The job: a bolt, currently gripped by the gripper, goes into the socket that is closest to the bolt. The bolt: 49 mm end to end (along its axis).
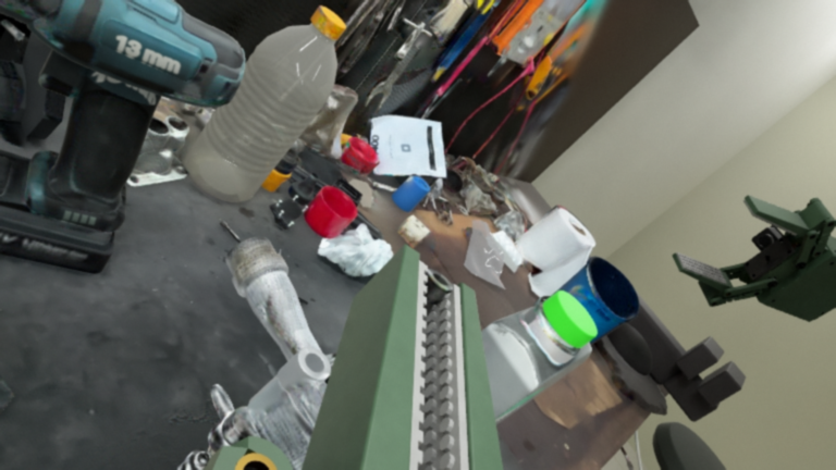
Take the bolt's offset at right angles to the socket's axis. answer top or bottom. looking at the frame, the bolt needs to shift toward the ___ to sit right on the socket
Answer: top
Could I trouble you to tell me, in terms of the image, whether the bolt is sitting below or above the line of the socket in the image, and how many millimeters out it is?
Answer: Below, 8.2 mm
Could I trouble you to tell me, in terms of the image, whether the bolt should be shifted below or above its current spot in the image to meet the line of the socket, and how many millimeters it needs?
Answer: Above, 8.2 mm
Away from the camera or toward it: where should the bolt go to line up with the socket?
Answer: Away from it
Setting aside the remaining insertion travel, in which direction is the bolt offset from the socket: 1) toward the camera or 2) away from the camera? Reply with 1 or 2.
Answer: 1
